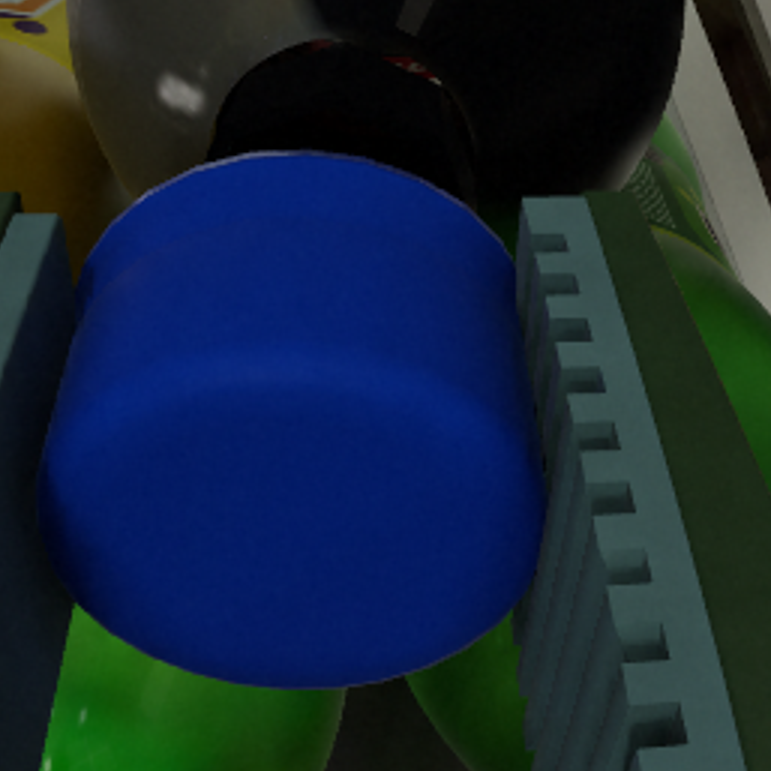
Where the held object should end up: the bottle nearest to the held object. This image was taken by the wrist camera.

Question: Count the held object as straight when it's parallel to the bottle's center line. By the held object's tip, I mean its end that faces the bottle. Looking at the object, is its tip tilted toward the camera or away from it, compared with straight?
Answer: toward
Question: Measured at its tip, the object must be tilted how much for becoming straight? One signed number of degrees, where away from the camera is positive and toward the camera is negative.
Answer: +9°
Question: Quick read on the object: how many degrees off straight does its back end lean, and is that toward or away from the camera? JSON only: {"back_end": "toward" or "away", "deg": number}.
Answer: {"back_end": "away", "deg": 9}
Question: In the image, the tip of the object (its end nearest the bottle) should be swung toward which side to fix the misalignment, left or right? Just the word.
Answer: right
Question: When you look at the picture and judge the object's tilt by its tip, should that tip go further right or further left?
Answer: The tip should go further right.
